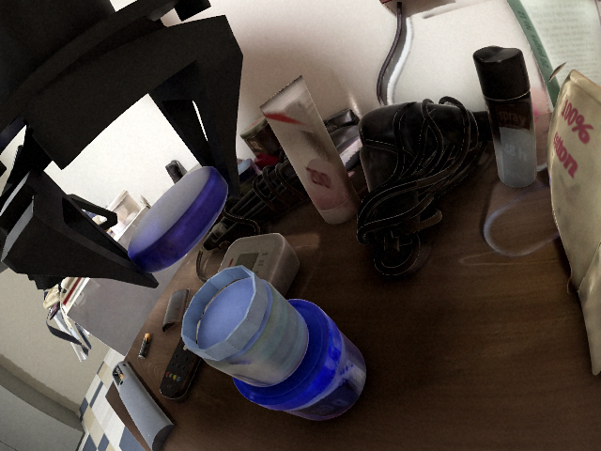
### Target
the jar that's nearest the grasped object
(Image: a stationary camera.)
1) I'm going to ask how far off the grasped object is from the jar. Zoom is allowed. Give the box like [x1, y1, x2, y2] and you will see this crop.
[80, 150, 330, 400]
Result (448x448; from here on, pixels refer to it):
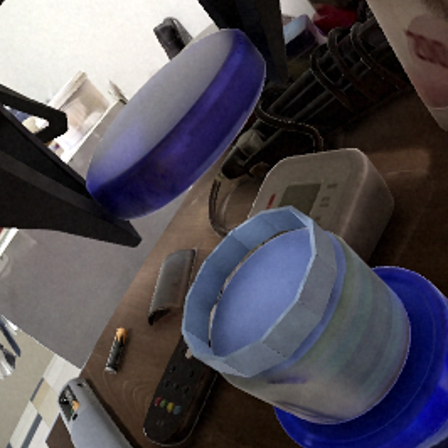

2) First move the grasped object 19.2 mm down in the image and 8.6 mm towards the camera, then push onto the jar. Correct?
Not yet. Swing the grasped object's tail end 3.7° away from the camera, pivoting on its leading end. Then make that move, and guide it straight on.
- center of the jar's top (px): (243, 278)
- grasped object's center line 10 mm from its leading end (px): (162, 111)
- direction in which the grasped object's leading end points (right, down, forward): [0.48, 0.66, 0.58]
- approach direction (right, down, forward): [0.51, 0.68, 0.53]

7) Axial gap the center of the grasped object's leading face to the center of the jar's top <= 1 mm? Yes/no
no
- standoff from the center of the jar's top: 38.1 mm
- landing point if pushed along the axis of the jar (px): (272, 220)
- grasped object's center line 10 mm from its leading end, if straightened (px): (161, 110)
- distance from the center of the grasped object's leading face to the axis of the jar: 21.0 mm
